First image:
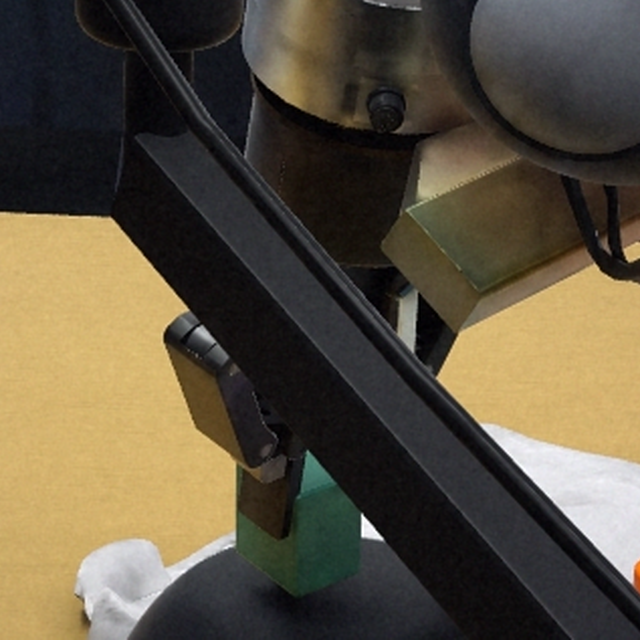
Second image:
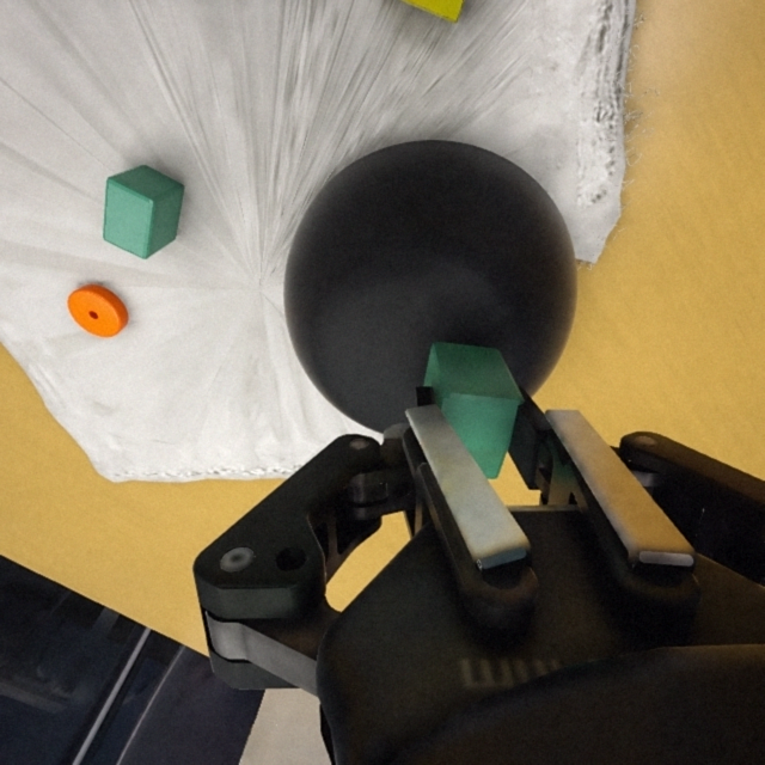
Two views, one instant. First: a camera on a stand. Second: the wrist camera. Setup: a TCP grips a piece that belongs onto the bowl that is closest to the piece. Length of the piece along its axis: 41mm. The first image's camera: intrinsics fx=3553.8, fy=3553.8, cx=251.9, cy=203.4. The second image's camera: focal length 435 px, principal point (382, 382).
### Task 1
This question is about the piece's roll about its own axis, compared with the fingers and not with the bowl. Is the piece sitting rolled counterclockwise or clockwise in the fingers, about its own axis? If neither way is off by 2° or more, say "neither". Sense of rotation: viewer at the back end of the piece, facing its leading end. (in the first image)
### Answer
clockwise
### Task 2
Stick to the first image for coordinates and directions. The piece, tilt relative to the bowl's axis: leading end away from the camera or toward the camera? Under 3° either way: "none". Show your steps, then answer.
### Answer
Leading end at (297, 563)
20 mm back along its center line: (298, 515)
If it were straight, that would be at (299, 510)
The difference has a component of 3.8 px toward the camera
At about 1.08 px/mm, that's 3.8 / 1.08 = 3.5 mm
Its back end leans asin(3.5 / 20) = 10° that way, so its leading end points away from the camera
=> away
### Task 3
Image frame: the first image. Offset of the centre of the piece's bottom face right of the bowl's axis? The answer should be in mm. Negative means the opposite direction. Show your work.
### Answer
Leading end at (297, 563), bowl at (330, 582)
Gap along the axis ≈ 12.7 mm
Pushed straight on, it lands at (296, 597)
Its miss has a component of 33.2 px left
Scale that way ≈ 2.83 px/mm
Offset = 33.2 / 2.83 = 11.7 mm
=> -11.7
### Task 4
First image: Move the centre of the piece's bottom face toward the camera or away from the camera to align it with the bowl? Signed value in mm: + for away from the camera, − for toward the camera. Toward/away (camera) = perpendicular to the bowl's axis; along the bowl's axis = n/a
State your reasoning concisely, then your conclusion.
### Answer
The first image: leading end at (297, 563), bowl at (330, 582)
The second image: leading end at (456, 381), bowl at (416, 365)
Let g be the gap along the axis, d the offset away from the first image's camera, and s the offset to the right in the first image
s ≈ -11.7 mm
In the first image it looks 6.1 mm out along the axis: 0.92 g + 0.39 d = 6.1
In the second image it looks 18.2 mm across the axis (right is positive): -0.66 d - 0.75 s = 18.2
Solving: g = 12.7 mm, d = -14.3 mm
=> 14.3
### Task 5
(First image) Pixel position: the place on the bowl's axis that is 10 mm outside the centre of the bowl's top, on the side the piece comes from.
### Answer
(331, 556)
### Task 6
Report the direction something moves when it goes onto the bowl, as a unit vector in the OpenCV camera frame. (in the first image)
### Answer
[-0.03, 0.96, 0.29]
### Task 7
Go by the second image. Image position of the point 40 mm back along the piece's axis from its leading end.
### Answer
(472, 437)
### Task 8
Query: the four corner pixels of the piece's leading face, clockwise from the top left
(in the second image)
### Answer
(432, 339), (498, 347), (478, 418), (417, 412)
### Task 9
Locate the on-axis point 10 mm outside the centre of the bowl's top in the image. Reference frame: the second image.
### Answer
(415, 378)
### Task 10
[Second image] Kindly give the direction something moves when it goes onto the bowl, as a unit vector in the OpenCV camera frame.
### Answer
[0.14, -0.60, 0.79]
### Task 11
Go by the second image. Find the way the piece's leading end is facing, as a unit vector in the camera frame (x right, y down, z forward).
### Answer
[0.00, -0.51, 0.86]
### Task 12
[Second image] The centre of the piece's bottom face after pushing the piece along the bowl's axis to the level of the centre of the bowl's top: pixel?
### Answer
(456, 365)
